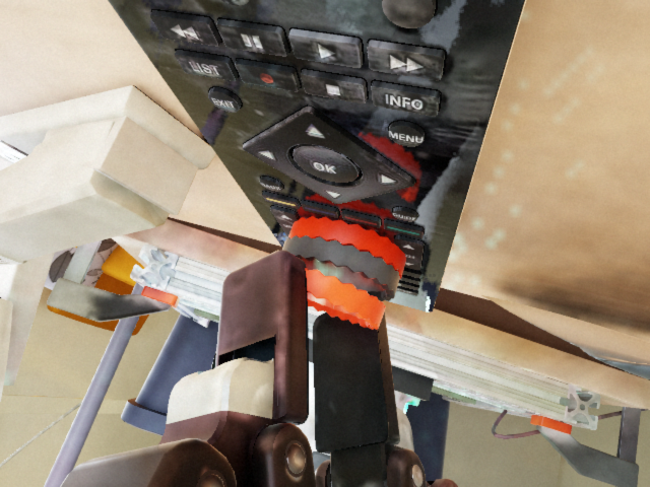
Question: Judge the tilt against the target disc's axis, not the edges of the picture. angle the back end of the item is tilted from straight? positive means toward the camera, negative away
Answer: -4°
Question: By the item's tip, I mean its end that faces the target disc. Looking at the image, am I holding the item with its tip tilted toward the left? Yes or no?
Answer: No
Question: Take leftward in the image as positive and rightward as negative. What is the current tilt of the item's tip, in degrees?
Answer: -4°
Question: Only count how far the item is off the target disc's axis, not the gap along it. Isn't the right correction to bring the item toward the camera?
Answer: No
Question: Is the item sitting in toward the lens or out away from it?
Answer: in
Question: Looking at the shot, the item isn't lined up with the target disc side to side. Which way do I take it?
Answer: Right
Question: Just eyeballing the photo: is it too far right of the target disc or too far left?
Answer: It's too far left.
